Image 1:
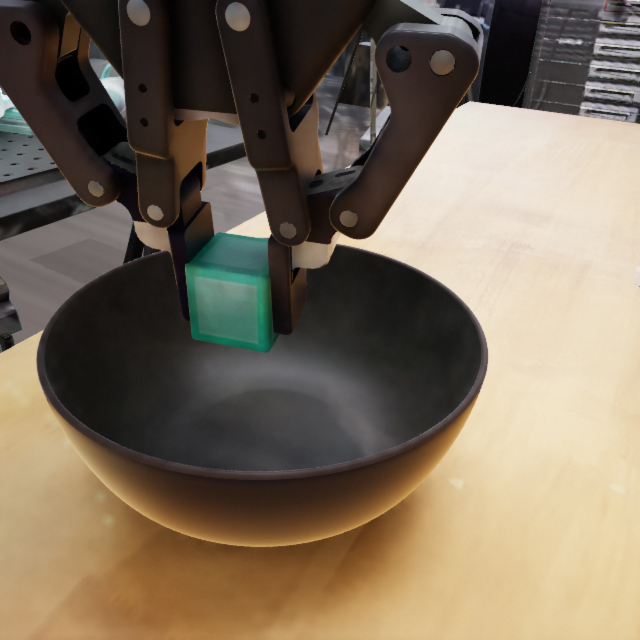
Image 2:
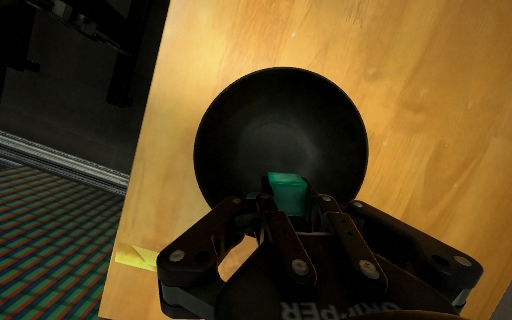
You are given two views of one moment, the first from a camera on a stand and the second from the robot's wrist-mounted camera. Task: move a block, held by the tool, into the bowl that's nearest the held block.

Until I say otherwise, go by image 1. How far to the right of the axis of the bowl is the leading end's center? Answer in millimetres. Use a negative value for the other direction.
-9.4
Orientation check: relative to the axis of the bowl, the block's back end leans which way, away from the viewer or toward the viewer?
Toward
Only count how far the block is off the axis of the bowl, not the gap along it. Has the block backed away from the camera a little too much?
No
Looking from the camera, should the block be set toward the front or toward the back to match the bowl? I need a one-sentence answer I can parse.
It should be set toward the back.
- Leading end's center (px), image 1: (243, 326)
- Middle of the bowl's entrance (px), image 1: (268, 320)
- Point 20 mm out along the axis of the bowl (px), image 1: (268, 275)
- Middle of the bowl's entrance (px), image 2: (282, 160)
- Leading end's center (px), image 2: (280, 186)
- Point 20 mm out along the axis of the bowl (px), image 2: (287, 164)
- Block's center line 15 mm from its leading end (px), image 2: (284, 192)
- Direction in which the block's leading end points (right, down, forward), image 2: [-0.05, -0.20, 0.98]
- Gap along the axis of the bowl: 10.3 mm
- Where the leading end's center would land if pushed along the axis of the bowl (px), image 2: (279, 183)
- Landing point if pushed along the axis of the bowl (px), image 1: (244, 350)
